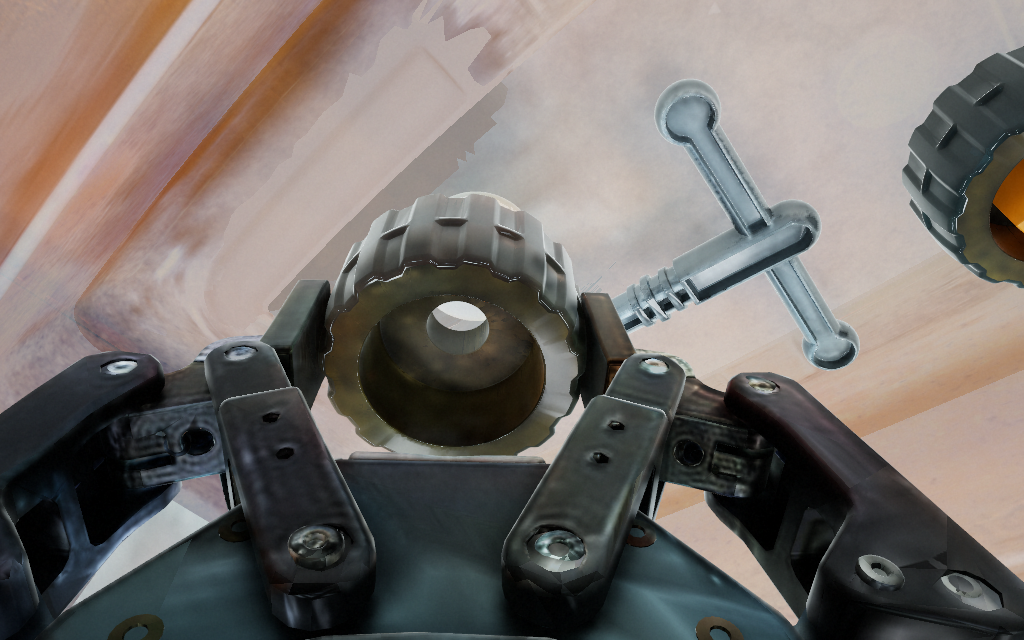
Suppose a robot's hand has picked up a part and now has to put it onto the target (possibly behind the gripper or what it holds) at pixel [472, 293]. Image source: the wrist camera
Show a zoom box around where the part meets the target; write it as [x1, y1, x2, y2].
[300, 150, 700, 550]
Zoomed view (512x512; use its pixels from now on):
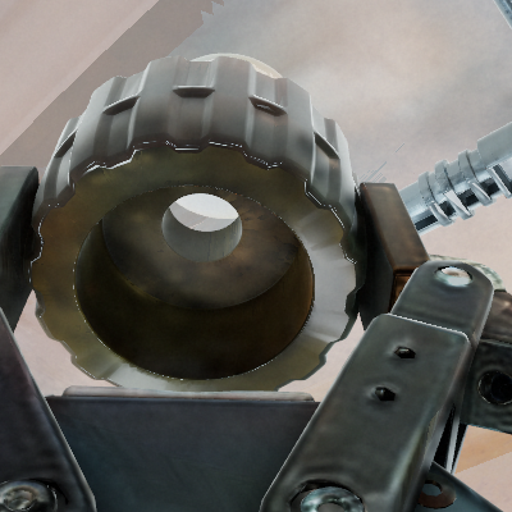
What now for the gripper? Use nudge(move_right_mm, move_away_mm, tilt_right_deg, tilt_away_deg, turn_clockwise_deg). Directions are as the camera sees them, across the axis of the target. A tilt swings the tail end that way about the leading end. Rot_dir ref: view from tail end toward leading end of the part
nudge(2.6, 0.1, -1, 6, 0)
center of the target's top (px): (220, 183)
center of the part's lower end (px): (205, 197)
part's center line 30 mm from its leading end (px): (195, 284)
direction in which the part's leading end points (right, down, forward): [0.00, -0.52, 0.85]
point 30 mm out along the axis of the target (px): (208, 279)
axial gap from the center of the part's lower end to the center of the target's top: 5.6 mm
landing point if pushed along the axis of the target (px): (208, 181)
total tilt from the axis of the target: 6 degrees
